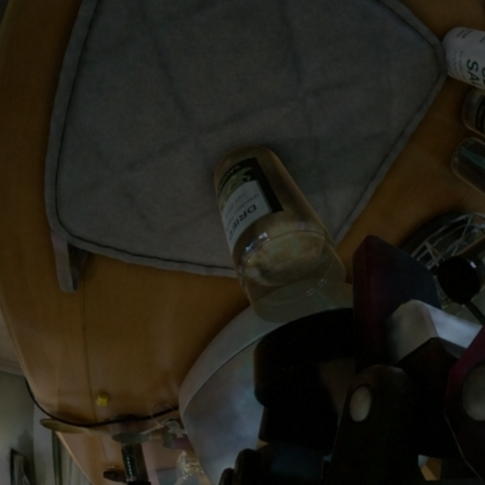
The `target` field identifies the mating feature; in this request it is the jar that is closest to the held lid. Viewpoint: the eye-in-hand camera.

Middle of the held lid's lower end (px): (336, 355)
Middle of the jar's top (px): (300, 292)
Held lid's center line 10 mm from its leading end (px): (343, 389)
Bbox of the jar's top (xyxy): [251, 253, 345, 323]
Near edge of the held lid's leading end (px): (317, 312)
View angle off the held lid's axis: 64°
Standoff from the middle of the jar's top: 31 mm
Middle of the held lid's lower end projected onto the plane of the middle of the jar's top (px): (294, 274)
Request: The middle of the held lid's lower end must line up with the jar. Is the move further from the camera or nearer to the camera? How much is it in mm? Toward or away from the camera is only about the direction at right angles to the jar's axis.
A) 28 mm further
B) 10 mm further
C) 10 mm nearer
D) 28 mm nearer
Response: B
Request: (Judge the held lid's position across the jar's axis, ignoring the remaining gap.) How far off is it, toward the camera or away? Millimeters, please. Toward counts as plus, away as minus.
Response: +10 mm
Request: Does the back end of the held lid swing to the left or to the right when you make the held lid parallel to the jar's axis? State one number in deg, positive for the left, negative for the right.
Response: -16
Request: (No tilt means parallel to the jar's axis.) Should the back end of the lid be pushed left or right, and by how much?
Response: Right, 16°
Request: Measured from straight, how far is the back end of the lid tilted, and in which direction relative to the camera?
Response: 5°, toward the camera
